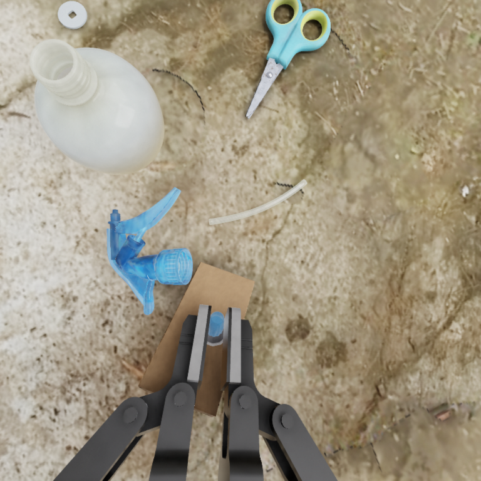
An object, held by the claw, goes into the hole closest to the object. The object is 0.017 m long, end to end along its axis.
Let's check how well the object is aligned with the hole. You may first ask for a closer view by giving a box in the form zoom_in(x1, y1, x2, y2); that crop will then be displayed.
zoom_in(160, 280, 260, 380)
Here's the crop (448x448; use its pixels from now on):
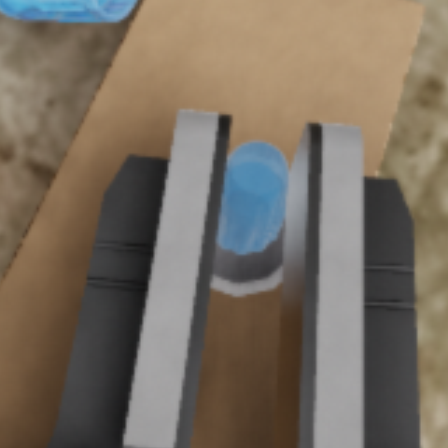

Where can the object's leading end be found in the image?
(244, 216)

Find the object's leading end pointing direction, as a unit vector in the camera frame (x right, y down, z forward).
[-0.19, 0.66, 0.73]

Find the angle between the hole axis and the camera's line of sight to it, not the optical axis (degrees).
17 degrees

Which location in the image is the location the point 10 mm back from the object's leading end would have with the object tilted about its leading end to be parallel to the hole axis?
(250, 194)

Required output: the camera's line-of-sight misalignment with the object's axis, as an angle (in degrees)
22 degrees

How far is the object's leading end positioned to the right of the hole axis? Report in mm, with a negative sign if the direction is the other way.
0

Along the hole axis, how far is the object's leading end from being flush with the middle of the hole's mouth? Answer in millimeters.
3 mm

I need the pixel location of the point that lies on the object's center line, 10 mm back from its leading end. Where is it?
(252, 188)

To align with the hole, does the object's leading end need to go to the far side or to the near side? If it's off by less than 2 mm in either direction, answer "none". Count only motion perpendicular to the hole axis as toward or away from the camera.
none

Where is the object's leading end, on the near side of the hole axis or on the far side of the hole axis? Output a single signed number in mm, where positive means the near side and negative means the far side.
0

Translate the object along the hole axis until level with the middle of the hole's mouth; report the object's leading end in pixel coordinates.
(242, 223)

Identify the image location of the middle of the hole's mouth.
(243, 221)

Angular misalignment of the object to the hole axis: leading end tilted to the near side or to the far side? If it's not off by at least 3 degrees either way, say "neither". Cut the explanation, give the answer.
near side
